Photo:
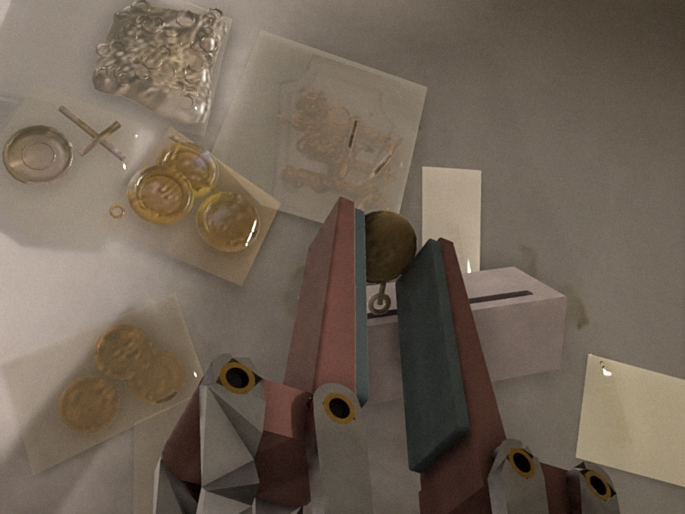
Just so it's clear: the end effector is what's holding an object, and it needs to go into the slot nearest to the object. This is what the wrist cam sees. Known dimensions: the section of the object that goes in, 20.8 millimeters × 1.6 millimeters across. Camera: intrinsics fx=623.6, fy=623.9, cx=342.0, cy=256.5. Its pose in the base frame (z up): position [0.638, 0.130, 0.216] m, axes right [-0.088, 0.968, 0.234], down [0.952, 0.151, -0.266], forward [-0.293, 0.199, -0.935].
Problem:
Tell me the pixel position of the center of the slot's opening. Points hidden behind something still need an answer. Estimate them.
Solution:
(381, 314)
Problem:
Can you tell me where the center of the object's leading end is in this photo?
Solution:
(379, 314)
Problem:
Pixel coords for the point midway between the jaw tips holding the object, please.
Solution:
(380, 252)
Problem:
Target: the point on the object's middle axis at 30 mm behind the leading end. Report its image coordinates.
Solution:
(380, 216)
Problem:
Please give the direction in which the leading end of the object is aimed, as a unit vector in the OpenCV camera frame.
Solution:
[0.01, 0.92, 0.40]
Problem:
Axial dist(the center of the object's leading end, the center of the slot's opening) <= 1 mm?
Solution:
yes
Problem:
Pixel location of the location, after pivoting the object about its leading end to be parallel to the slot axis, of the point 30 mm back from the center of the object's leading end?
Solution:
(378, 213)
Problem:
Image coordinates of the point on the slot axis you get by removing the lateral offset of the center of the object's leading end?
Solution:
(381, 313)
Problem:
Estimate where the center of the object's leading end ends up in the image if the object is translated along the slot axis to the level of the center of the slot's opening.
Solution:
(379, 314)
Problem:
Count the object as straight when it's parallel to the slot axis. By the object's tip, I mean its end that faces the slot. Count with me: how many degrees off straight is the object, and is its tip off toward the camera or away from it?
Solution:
5.3 degrees, away from the camera.
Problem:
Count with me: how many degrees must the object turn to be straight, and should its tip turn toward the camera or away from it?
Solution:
5.3 degrees, toward the camera.
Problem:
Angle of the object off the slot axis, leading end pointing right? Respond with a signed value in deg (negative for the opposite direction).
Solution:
-0.8
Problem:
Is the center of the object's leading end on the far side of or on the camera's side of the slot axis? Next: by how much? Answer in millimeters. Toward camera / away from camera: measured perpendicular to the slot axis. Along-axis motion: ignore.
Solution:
0 mm
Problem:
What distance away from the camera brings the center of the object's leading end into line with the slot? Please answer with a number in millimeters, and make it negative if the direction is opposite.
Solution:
0
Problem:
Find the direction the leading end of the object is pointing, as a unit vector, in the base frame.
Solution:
[0.75, 0.23, -0.62]
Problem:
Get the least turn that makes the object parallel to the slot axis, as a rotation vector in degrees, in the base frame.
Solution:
[1, -5, -1]
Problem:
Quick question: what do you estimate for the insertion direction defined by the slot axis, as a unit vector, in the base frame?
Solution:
[0.81, 0.23, -0.54]
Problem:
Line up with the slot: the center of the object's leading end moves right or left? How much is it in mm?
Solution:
right, 1 mm
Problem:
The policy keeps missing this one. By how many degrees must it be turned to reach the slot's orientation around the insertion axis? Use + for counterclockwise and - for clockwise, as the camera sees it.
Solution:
9.2°
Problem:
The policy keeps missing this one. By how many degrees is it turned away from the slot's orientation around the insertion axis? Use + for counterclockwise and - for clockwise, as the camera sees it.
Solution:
-9.2°
